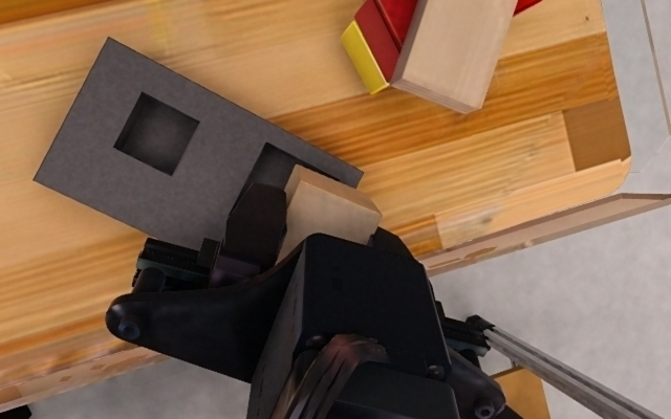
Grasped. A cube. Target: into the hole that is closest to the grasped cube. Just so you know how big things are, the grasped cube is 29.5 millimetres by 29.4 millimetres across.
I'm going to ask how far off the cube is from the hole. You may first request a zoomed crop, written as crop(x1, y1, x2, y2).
crop(150, 80, 470, 400)
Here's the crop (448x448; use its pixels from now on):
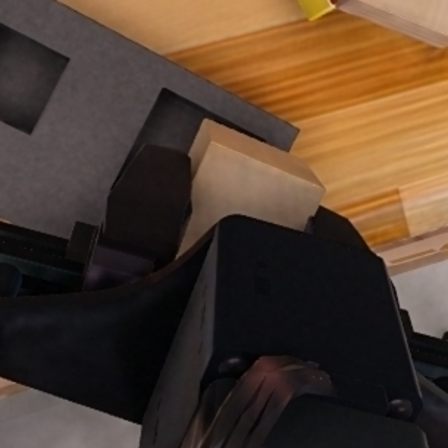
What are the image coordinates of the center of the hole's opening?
[189, 166]
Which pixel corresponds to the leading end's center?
[232, 188]
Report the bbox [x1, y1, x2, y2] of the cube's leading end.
[159, 116, 305, 256]
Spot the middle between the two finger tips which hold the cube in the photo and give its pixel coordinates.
[235, 210]
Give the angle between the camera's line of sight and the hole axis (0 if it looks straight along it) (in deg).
6°
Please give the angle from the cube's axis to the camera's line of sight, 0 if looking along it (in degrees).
16°
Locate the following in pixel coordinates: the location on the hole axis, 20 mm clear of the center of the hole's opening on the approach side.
[196, 169]
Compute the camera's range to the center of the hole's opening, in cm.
22.1 cm
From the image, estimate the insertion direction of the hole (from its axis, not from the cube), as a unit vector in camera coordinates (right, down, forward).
[-0.18, -0.05, 0.98]
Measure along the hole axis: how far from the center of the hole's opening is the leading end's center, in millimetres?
Unclear when looking along the axis: roughly 1 to 24 mm. A side view would settle it.
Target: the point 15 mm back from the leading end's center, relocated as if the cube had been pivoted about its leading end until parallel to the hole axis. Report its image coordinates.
[241, 192]
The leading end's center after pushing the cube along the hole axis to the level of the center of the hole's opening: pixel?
[228, 186]
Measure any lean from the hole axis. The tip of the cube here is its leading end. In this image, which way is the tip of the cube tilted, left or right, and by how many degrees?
Right, 4 degrees
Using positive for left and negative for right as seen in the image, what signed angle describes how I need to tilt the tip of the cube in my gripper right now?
4°
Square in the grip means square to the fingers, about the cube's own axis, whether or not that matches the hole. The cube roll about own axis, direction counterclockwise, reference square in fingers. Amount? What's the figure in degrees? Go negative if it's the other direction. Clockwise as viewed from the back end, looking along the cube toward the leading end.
-6
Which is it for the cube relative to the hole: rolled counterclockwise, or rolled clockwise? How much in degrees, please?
counterclockwise, 4°
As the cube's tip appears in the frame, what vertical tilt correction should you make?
Tip tilted down
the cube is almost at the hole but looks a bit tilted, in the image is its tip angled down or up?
its tip is angled up.
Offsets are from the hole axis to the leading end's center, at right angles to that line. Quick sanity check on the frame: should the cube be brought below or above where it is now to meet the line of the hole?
Above
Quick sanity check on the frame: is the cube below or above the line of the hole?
Below
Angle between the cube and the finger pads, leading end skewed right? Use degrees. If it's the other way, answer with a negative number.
0
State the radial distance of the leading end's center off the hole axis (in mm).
12 mm
